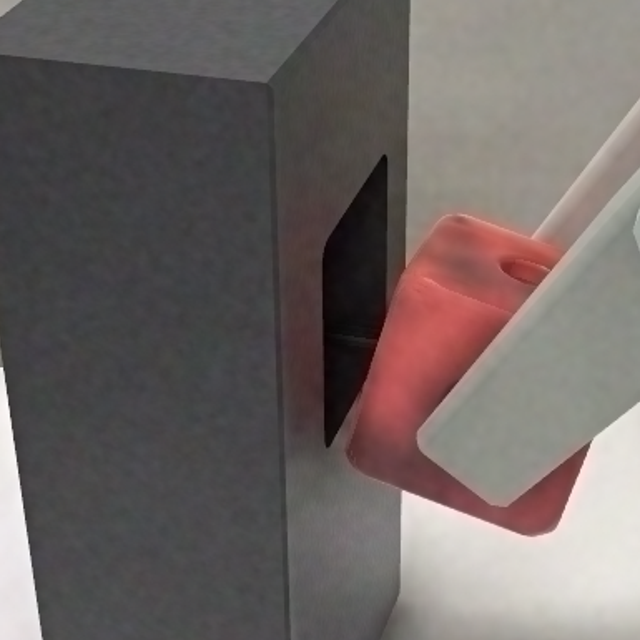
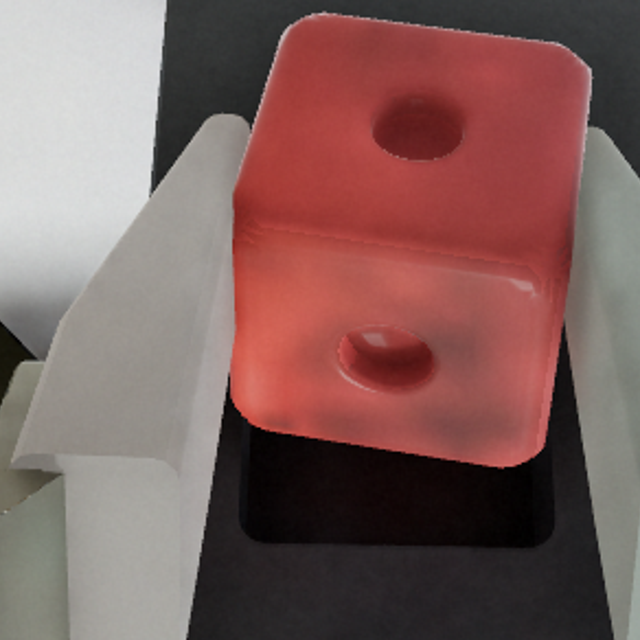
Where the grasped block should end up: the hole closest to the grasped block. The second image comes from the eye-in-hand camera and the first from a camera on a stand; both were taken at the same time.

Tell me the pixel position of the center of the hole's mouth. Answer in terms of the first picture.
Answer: (356, 299)
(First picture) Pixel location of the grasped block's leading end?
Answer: (390, 333)
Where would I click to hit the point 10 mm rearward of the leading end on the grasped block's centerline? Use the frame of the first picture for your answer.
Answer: (453, 356)
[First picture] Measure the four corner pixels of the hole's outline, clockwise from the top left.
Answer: (387, 147), (385, 343), (324, 456), (321, 247)
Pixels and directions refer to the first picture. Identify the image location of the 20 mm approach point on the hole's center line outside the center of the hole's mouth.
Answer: (487, 317)
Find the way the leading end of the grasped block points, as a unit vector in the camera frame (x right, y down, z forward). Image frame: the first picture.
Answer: [-0.93, -0.35, 0.09]
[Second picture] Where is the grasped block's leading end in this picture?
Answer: (405, 337)
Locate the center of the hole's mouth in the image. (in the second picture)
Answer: (396, 395)
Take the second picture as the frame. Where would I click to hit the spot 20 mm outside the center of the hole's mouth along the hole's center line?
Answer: (404, 317)
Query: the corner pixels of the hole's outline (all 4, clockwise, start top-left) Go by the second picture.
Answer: (251, 255), (541, 261), (556, 548), (236, 542)
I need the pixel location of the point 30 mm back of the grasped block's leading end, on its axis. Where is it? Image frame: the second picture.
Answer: (416, 146)
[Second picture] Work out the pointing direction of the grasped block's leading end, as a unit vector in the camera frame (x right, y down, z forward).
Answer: [-0.02, 0.75, 0.66]
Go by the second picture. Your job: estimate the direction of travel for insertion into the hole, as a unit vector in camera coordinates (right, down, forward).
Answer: [-0.02, 0.57, 0.82]
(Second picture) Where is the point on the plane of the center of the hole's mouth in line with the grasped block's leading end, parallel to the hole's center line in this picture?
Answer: (403, 358)
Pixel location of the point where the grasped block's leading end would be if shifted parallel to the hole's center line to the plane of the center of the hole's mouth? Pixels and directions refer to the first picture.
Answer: (355, 328)
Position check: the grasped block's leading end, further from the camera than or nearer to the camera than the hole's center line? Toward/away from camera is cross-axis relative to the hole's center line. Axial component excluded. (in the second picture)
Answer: Further
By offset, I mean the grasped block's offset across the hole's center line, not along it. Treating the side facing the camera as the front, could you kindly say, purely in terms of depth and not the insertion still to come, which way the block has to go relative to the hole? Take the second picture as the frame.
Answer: Toward the front
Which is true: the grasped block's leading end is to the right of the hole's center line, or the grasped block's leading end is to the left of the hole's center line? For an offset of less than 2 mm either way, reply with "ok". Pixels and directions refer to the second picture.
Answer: ok
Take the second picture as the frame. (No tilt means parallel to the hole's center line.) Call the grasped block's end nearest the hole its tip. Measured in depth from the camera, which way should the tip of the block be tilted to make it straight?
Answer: Away from the camera
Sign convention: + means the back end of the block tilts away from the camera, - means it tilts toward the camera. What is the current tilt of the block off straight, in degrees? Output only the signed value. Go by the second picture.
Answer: +14
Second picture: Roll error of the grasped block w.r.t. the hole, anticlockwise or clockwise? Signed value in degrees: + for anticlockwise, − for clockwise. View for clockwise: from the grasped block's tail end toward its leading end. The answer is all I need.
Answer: -10
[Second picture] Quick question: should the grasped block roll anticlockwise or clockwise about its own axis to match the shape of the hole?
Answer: Anticlockwise
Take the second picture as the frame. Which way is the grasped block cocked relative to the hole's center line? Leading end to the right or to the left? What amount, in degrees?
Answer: Right, 1°
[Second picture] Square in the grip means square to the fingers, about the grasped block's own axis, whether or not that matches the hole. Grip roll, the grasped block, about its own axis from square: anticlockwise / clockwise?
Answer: Clockwise
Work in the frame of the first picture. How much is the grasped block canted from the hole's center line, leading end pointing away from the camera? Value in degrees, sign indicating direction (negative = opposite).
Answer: -7
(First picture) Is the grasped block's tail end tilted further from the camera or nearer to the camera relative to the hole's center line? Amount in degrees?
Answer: Further, 7°
